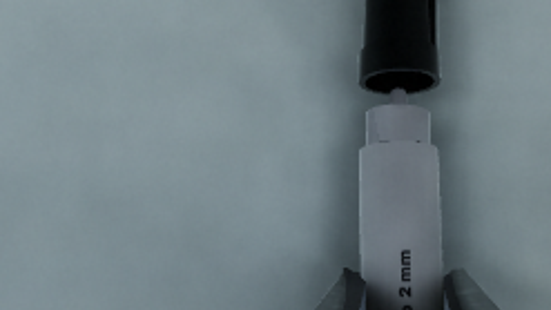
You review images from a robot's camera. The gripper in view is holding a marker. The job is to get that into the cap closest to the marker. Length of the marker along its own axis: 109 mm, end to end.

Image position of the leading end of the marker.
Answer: [398, 88]
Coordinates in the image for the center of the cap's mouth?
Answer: [399, 82]
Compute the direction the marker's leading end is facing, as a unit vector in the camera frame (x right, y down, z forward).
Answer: [-0.02, -0.96, 0.29]
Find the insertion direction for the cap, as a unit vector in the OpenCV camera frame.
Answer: [-0.02, -0.96, 0.29]
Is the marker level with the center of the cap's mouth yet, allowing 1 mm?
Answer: Yes
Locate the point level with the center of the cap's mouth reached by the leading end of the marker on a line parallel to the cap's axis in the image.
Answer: [398, 85]
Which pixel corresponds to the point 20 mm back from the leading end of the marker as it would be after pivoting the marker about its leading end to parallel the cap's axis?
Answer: [401, 185]
